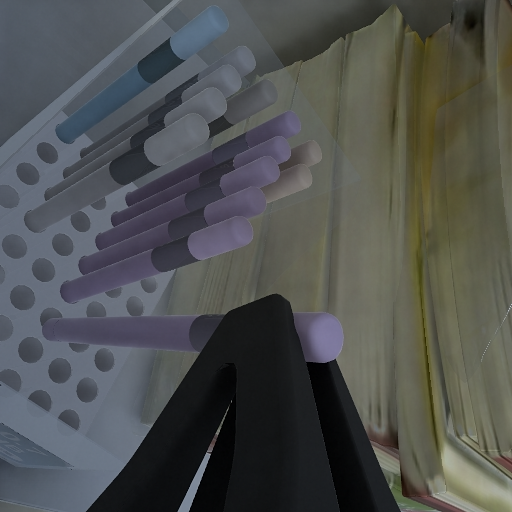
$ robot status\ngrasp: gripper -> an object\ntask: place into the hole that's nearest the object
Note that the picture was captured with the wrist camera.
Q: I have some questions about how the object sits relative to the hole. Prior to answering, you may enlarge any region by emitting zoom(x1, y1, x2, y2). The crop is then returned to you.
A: zoom(0, 260, 100, 360)
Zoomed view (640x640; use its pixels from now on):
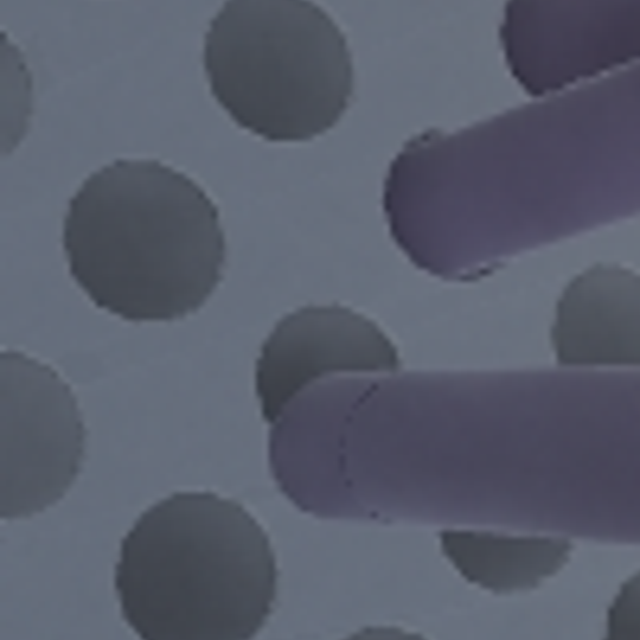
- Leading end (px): (335, 445)
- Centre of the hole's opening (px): (335, 381)
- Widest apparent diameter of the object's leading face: 154 px
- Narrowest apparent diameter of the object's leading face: 143 px
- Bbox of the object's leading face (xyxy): [261, 372, 408, 519]
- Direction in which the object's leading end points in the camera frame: [-0.65, 0.10, 0.75]
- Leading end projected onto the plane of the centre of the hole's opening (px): (307, 453)
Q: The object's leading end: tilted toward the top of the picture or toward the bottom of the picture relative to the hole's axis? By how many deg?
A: Up, 5.8°
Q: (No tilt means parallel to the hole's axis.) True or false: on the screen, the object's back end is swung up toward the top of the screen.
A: False
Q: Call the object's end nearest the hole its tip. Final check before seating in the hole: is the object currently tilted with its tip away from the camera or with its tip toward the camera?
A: It is tilted with its tip 10.2° away from the camera.
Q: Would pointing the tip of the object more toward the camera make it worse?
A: No
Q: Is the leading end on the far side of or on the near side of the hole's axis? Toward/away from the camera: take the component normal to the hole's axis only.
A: Near side
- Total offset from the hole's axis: 4.6 mm
